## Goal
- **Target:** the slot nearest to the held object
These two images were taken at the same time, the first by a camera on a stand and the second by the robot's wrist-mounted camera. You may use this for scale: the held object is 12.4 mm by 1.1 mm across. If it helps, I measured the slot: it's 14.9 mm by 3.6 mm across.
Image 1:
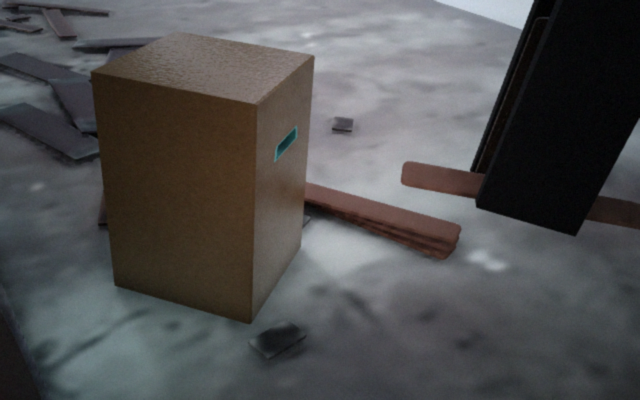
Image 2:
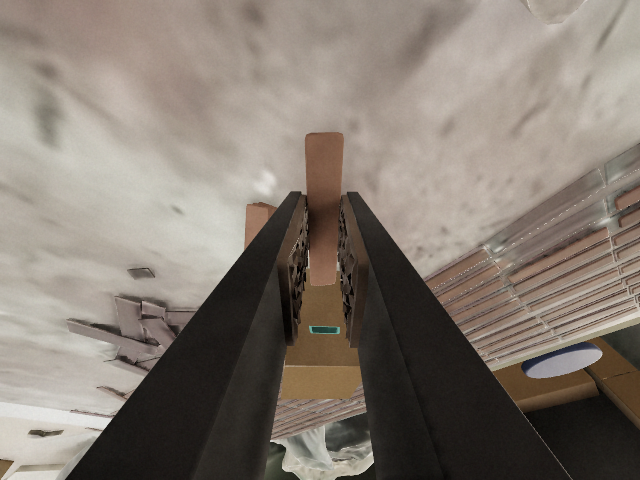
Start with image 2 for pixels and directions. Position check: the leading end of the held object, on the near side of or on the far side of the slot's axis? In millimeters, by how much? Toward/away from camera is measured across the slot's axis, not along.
2.3 mm to the far side
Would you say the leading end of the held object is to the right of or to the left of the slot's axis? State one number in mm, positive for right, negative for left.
-6.8
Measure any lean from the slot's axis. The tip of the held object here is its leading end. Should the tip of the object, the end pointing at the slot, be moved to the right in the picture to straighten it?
No
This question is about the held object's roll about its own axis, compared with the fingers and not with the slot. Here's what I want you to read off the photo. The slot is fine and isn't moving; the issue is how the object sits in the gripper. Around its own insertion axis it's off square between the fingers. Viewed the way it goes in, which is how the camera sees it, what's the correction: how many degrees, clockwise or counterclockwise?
9 degrees clockwise
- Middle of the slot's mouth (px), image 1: [286, 142]
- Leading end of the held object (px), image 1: [401, 171]
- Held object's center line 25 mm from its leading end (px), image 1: [493, 188]
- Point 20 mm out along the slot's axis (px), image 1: [356, 157]
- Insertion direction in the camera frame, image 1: [-0.95, -0.22, 0.23]
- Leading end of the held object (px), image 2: [323, 285]
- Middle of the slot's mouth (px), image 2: [324, 329]
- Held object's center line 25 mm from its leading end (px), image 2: [323, 242]
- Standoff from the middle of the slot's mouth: 31.7 mm
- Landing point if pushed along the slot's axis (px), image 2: [314, 322]
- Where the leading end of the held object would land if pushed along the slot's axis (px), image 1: [293, 148]
